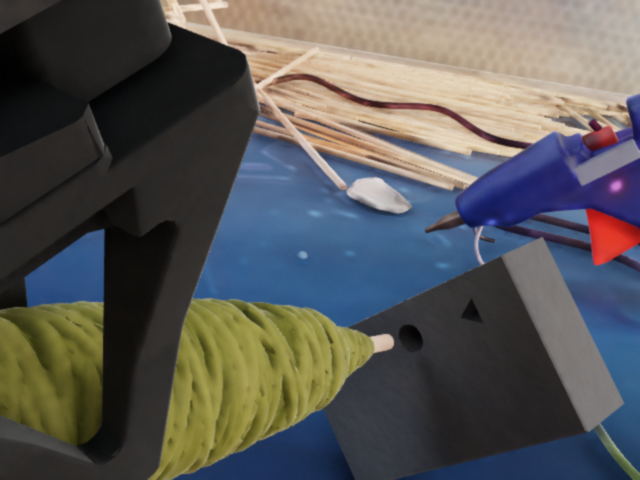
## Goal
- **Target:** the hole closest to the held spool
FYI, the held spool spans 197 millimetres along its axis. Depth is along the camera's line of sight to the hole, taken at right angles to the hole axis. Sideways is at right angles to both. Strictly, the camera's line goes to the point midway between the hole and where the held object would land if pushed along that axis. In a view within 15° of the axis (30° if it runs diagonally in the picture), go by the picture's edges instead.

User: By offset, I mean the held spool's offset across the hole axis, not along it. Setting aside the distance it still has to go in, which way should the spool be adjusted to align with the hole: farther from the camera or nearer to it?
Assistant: Farther
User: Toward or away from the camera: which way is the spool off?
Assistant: Toward the camera
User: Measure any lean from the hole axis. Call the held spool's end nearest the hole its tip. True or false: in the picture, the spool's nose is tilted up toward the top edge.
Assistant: False
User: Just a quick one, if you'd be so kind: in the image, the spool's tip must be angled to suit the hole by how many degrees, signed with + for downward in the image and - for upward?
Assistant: -8.5°
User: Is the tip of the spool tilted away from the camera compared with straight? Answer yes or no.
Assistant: yes
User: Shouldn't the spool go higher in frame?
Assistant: No
